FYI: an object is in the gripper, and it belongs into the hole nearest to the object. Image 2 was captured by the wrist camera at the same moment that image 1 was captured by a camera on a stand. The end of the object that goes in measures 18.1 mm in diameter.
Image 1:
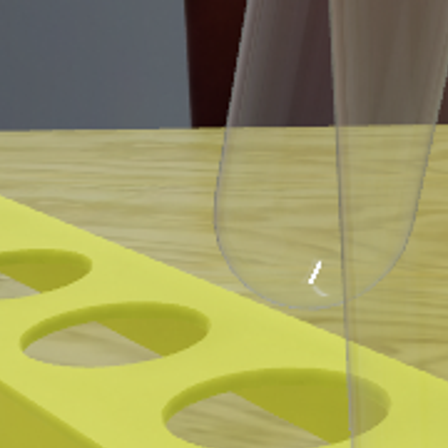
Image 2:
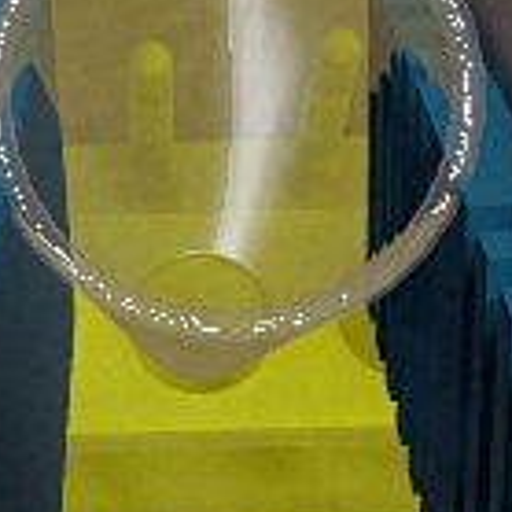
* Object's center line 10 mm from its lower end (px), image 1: [314, 201]
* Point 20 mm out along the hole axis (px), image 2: [204, 283]
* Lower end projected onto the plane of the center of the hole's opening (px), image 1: [296, 404]
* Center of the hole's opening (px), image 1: [274, 408]
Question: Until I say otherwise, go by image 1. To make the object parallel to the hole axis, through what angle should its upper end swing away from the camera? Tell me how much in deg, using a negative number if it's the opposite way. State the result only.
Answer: -6
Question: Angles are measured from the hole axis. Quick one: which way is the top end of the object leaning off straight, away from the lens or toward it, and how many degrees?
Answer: Away from the lens, 6°
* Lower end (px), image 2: [199, 318]
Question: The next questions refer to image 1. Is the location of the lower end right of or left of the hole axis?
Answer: Right
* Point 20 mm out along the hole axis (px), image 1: [267, 207]
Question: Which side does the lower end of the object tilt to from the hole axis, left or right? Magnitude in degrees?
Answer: Left, 12°
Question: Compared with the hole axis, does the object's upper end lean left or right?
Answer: Right
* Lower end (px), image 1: [294, 306]
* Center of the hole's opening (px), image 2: [200, 323]
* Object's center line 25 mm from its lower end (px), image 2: [200, 309]
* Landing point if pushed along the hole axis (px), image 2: [197, 337]
